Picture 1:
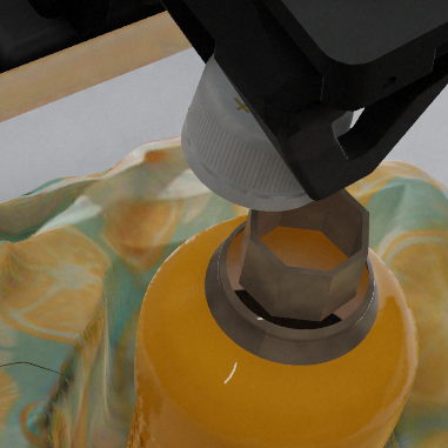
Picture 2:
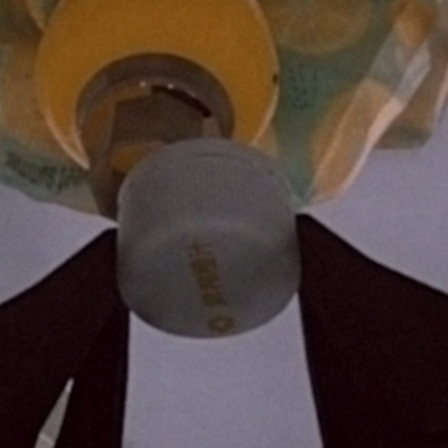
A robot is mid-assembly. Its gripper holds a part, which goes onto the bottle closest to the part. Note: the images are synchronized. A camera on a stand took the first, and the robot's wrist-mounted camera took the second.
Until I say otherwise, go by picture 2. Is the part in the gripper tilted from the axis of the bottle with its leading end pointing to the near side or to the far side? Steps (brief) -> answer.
Leading end at [205, 201]
10 mm back along its center line: [207, 244]
If it were straight, that would be at [206, 239]
The difference has a component of 5.4 px to the far side
At about 4.48 px/mm, that's 5.4 / 4.48 = 1.2 mm
Its back end leans asin(1.2 / 10) = 7° that way, so its leading end points to the near side
=> Near side
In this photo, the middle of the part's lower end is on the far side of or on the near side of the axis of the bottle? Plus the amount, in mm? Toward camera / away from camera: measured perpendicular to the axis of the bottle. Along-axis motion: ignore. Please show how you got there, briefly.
Picture 2: leading end at [205, 201], bottle at [150, 186]
Picture 1: leading end at [257, 151], bottle at [310, 225]
Let g be the gap along the axis, d the offset away from picture 2's camera, and s the offset to the right in picture 2
s ≈ 10.6 mm
In picture 2 it looks 2.1 mm out along the axis: 0.61 g + 0.79 d - 0.04 s = 2.1
In picture 1 it looks -13.7 mm across the axis (right is positive): 0.77 d - 0.64 s = -13.7
Solving: g = 15.8 mm, d = -9.0 mm
=> Near side, 9.0 mm
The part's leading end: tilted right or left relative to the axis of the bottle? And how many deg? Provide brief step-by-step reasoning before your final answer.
Leading end at [205, 201]
10 mm back along its center line: [207, 244]
If it were straight, that would be at [206, 239]
The difference has a component of 1.7 px right
At about 5.87 px/mm, that's 1.7 / 5.87 = 0.3 mm
Its back end leans asin(0.3 / 10) = 2° that way, so its leading end points left
=> Left, 2°
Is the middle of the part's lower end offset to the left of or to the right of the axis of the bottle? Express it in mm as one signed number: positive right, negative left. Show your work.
Leading end at [205, 201], bottle at [150, 186]
Gap along the axis ≈ 16.0 mm
Pushed straight on, it lands at [204, 151]
Its miss has a component of 52.8 px right
Scale that way ≈ 5.0 px/mm
Offset = 52.8 / 5.0 = 10.6 mm
=> 10.6
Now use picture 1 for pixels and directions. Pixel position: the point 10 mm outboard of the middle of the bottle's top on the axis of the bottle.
[318, 196]
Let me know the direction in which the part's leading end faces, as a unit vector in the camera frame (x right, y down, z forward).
[-0.25, 0.63, 0.74]
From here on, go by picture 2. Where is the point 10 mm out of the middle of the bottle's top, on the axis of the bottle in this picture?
[148, 218]
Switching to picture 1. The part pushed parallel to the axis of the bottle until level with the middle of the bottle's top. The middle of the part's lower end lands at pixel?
[246, 198]
